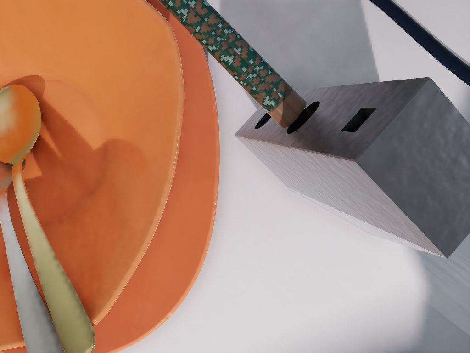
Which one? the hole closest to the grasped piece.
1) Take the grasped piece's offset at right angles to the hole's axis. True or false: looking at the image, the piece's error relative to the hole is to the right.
False
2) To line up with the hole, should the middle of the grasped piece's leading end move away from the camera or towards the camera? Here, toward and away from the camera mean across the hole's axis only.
Towards
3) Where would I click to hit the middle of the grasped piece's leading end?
(295,115)
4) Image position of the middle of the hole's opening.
(303,117)
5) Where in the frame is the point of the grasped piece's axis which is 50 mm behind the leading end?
(201,20)
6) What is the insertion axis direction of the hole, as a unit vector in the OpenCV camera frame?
[0.70, 0.66, 0.26]
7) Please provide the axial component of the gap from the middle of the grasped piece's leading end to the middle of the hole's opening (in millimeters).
2 mm
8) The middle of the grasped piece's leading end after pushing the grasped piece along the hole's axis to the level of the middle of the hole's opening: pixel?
(298,118)
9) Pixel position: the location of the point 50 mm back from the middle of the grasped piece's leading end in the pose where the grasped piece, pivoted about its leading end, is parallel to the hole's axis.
(202,19)
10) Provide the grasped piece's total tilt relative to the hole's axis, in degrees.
1°
